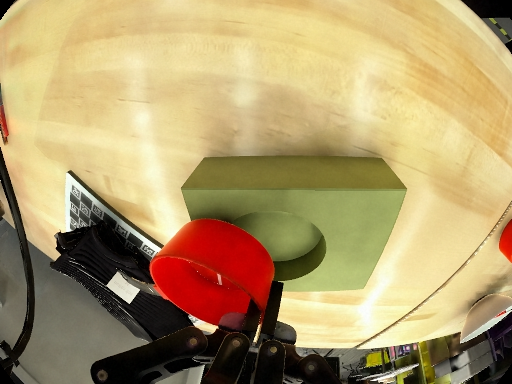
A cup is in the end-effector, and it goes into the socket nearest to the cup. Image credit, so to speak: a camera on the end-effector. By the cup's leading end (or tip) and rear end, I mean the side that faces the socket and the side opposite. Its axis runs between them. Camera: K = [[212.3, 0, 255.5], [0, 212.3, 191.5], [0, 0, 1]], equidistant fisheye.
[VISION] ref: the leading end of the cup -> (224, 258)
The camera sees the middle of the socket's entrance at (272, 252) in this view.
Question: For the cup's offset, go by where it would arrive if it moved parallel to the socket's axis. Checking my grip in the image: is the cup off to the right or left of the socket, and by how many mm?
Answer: Left, 31.4 mm

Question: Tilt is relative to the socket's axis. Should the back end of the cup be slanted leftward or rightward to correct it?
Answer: It should be slanted rightward.

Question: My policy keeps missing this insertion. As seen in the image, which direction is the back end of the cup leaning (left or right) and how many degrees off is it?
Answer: Left, 9 degrees

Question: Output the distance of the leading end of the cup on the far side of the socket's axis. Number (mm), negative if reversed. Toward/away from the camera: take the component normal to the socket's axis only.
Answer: 6.5

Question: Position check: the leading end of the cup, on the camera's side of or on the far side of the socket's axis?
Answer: far side

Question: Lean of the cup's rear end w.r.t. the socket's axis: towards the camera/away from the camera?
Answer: towards

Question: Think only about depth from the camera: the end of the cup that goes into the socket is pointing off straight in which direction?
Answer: Away from the camera

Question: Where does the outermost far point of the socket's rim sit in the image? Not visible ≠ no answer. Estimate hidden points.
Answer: (263, 280)

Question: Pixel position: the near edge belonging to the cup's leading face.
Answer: (227, 220)

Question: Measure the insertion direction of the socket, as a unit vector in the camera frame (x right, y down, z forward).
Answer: [0.12, -0.55, 0.83]

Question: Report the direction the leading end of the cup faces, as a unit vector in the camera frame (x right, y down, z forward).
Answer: [0.27, -0.49, 0.83]

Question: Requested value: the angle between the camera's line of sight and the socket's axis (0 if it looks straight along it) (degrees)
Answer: 50°

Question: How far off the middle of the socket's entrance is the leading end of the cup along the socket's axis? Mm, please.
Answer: 8.1 mm

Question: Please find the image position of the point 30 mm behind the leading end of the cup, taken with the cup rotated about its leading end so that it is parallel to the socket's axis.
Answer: (213, 296)

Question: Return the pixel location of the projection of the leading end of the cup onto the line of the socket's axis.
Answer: (271, 261)

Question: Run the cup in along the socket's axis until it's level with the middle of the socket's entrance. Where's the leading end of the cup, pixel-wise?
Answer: (226, 249)

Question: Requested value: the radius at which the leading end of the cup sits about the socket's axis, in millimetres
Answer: 32.1 mm
